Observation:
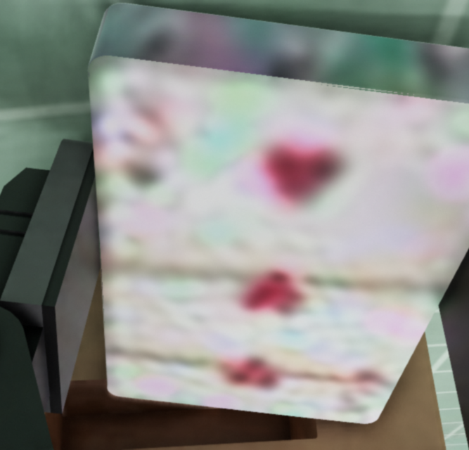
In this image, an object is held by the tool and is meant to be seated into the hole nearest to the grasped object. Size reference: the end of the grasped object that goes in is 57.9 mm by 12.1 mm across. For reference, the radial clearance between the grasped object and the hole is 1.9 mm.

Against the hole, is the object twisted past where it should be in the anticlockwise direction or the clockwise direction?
clockwise

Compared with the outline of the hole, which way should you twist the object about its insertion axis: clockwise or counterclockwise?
Twist it counterclockwise.

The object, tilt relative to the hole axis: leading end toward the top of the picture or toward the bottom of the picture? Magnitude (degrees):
Down, 15°

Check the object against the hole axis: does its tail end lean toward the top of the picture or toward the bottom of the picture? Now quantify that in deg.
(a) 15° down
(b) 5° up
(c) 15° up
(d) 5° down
c

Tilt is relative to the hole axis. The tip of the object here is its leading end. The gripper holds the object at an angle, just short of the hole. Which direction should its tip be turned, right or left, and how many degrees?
Right, 2 degrees

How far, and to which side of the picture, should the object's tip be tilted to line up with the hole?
2° to the right

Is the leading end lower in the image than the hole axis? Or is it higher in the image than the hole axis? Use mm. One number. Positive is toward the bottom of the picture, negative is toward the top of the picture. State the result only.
-3.6

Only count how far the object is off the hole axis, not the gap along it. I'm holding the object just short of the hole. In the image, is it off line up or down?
up

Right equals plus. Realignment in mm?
-14.0 mm

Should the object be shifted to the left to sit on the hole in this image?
Yes

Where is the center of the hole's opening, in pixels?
(179, 410)

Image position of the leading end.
(244, 386)

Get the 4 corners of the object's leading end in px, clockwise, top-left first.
(120, 348), (370, 375), (373, 425), (111, 397)

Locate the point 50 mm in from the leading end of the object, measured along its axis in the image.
(278, 242)

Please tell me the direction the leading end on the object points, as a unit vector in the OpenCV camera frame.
[-0.11, 0.65, 0.75]

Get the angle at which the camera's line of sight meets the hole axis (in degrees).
12°

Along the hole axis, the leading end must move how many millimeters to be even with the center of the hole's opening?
Can't tell exactly from nearly end-on: about 5 to 24 mm. A look from the side would help.

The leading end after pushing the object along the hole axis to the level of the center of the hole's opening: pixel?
(241, 395)
